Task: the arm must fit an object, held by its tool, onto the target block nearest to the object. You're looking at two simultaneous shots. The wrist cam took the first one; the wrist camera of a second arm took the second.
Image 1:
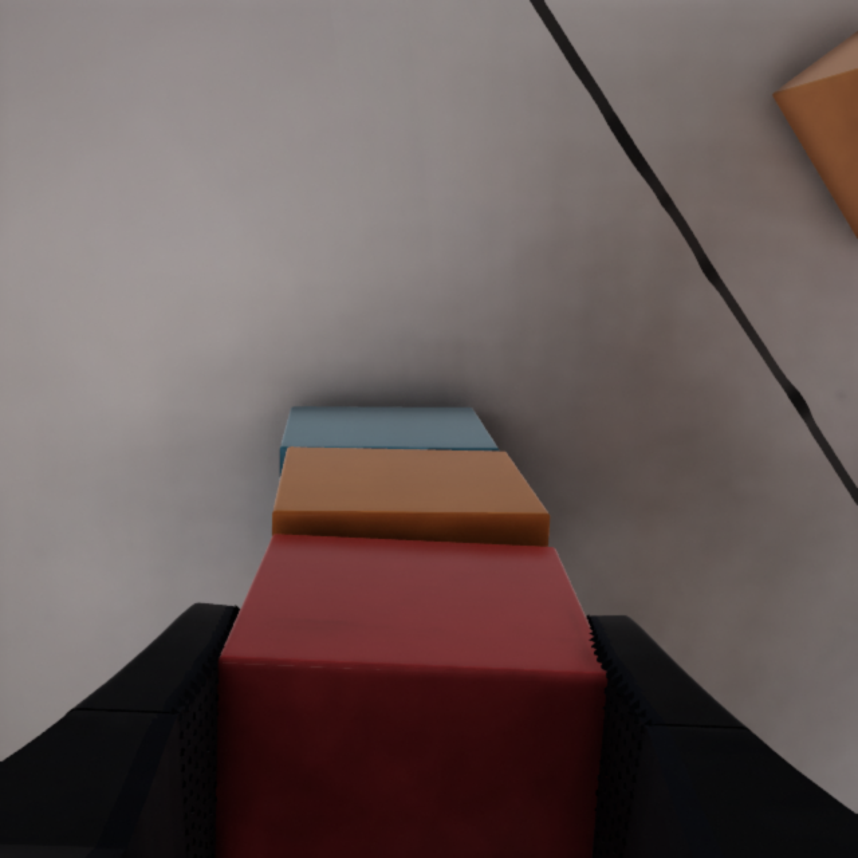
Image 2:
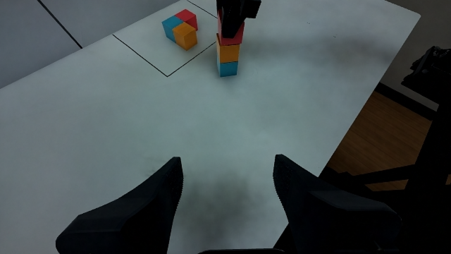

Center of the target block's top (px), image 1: (407, 643)
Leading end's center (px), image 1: (407, 671)
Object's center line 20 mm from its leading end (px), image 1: (407, 744)
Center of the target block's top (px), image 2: (227, 38)
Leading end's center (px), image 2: (229, 37)
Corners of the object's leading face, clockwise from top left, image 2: (217, 30), (237, 29), (241, 43), (220, 45)
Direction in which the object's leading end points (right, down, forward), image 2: [-0.04, 0.37, 0.93]
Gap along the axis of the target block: 3 mm
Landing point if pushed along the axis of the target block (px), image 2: (229, 38)
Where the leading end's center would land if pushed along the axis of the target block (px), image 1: (406, 663)

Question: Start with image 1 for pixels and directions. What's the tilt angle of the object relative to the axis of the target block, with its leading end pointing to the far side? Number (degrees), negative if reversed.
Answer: 0.5

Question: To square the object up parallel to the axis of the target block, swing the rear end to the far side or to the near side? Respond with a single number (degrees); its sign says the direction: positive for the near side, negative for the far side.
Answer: -0.5

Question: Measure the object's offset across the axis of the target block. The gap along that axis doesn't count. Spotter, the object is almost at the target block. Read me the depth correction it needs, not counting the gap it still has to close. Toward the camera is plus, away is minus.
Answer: +3 mm

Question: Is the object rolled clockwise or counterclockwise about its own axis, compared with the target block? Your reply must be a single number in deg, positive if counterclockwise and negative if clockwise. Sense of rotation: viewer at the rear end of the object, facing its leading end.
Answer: -1.0

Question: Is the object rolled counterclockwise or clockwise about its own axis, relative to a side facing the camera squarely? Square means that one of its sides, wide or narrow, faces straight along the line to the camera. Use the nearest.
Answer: Clockwise

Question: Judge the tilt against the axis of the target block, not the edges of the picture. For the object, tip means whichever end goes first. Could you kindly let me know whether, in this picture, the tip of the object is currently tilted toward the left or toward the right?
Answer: The tip is tilted toward the right.
